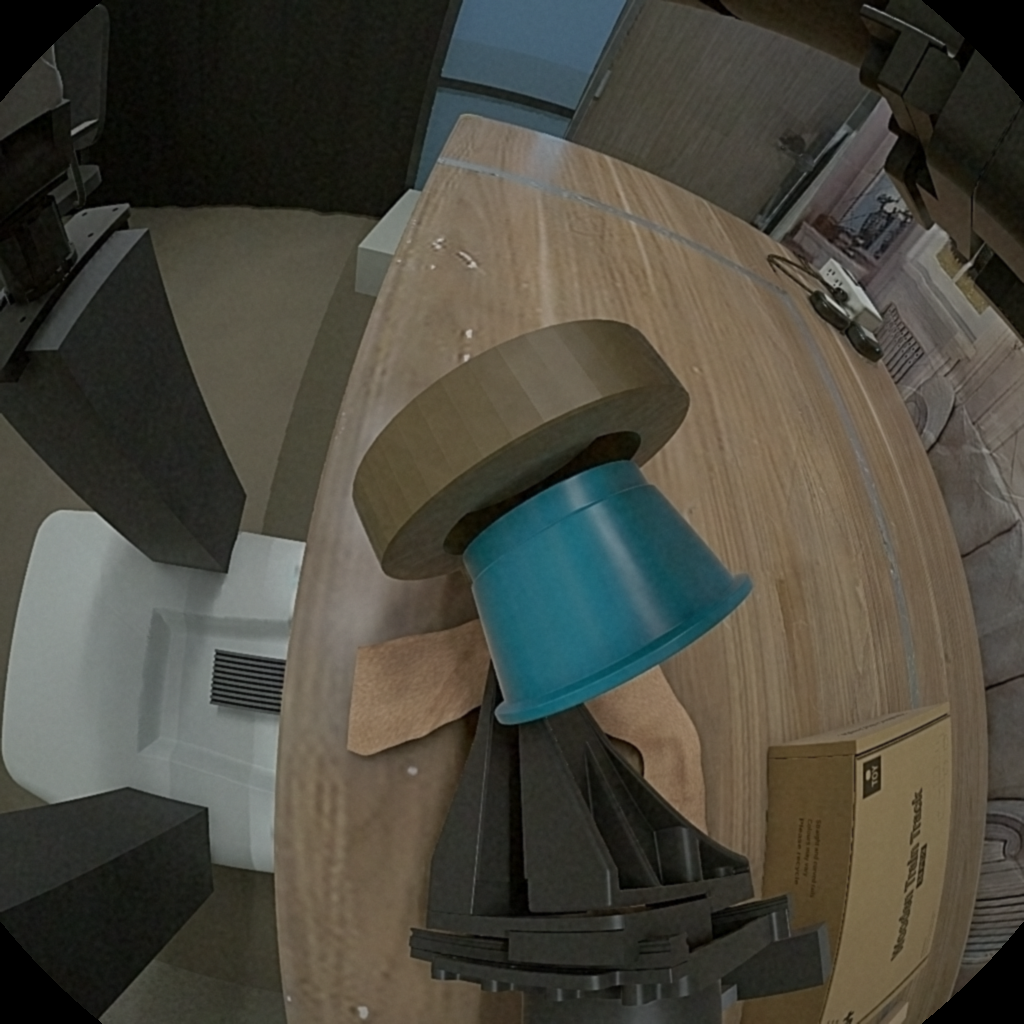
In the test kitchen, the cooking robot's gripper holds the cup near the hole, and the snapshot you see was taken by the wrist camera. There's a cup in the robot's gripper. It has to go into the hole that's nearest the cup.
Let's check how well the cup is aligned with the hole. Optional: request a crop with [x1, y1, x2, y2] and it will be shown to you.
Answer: [270, 330, 670, 730]
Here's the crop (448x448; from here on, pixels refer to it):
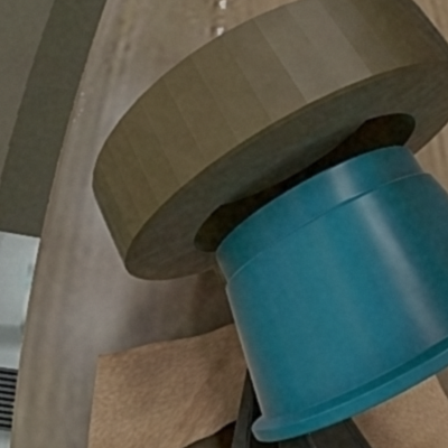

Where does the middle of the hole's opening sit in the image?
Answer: (308, 189)

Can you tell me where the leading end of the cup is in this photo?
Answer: (315, 208)

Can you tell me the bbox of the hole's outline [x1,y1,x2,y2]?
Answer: [194, 113, 415, 251]

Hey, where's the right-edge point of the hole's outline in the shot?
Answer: (415, 126)

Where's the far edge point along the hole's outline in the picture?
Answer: (319, 209)

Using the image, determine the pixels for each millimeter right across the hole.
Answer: 4.1

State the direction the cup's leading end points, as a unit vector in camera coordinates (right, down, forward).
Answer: [-0.45, -0.85, 0.26]

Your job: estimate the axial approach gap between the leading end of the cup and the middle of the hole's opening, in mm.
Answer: 4

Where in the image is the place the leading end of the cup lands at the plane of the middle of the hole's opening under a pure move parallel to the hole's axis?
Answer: (306, 193)

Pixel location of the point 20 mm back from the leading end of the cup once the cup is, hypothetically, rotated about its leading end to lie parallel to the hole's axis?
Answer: (356, 279)

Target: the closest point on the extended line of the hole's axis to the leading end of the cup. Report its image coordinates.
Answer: (317, 204)

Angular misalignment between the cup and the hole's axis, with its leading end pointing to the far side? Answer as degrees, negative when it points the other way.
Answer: 1.2

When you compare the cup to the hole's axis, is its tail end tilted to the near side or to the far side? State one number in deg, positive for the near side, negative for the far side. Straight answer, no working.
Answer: 1.2

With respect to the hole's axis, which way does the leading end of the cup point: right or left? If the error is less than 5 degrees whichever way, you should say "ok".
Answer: ok

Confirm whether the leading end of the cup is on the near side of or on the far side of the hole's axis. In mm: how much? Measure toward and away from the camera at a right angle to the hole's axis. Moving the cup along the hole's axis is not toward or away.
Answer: 3 mm to the far side

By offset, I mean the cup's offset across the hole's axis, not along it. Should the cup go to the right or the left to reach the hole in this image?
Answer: The right
